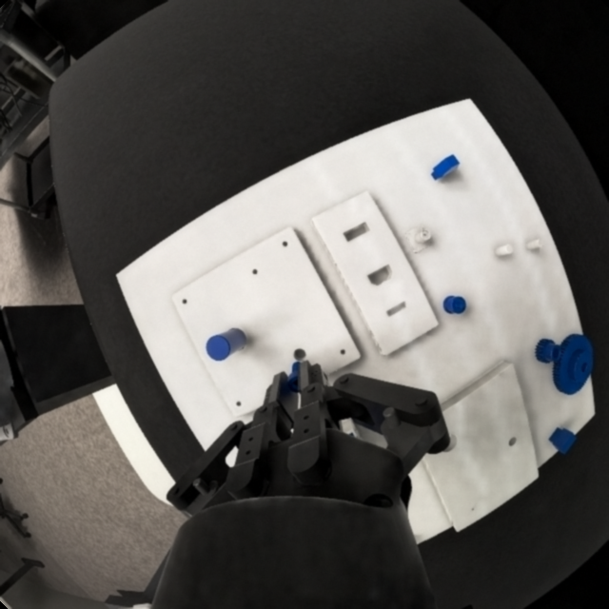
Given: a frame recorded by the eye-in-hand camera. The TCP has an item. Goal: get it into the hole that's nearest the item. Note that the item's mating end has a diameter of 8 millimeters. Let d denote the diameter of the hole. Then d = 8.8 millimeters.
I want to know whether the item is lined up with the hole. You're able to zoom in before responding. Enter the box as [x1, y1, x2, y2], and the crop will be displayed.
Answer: [250, 330, 350, 430]
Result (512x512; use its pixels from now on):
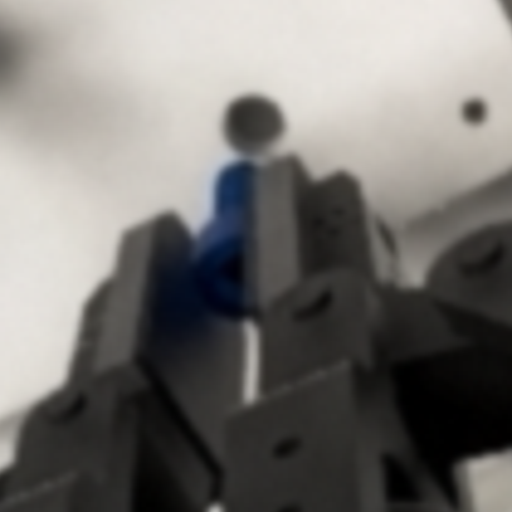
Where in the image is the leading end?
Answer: (243, 184)
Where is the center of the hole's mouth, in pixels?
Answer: (253, 126)
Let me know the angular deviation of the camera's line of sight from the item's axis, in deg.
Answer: 25°
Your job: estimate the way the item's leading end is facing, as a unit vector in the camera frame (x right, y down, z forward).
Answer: [-0.02, -0.23, 0.97]
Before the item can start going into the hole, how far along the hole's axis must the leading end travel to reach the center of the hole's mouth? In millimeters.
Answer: Unclear when looking along the axis: probably 0 to 10 mm. A side view would settle it.
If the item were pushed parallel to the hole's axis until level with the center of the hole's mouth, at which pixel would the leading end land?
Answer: (245, 179)
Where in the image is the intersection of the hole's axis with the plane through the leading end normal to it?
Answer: (252, 130)
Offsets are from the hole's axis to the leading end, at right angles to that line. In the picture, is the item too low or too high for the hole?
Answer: It's too low in the picture.
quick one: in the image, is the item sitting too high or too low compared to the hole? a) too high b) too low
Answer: b
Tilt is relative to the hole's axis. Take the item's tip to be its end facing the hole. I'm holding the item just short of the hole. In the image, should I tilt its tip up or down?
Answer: Down
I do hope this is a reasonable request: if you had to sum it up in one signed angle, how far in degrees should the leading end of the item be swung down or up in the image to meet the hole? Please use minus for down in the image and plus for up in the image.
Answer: -12°
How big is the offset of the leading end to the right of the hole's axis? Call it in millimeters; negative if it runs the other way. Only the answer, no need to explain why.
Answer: -1.3
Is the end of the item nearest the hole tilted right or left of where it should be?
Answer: left
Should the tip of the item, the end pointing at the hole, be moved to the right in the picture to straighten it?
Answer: Yes
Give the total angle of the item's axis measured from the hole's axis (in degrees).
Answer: 13°
